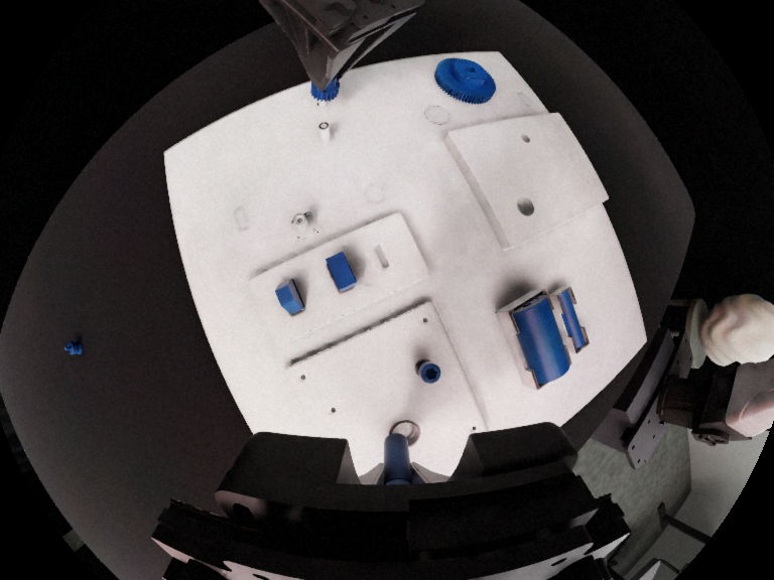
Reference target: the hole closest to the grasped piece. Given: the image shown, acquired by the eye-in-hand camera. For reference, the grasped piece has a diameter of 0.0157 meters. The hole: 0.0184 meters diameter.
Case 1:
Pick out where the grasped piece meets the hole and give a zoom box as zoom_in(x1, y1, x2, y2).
zoom_in(340, 400, 450, 510)
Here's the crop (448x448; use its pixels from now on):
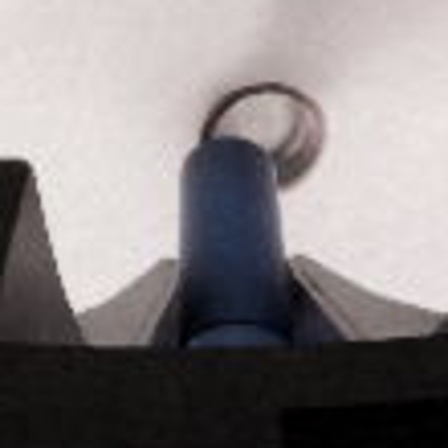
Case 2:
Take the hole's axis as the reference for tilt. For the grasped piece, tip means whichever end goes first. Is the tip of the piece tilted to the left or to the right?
The tip is tilted to the right.
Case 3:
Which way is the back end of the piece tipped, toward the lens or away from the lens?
Away from the lens
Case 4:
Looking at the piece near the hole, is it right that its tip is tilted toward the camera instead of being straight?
Yes
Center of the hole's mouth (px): (265, 141)
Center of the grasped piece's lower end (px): (227, 175)
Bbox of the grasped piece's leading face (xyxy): [180, 135, 275, 213]
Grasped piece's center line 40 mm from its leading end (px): (234, 324)
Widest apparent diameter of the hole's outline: 108 px
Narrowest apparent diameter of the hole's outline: 93 px
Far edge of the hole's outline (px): (282, 184)
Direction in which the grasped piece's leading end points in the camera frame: [0.01, -0.01, 1.00]
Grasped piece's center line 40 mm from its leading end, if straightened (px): (271, 298)
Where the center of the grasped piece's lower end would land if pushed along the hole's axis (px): (219, 151)
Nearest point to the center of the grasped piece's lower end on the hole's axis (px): (275, 164)
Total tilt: 9.1 deg
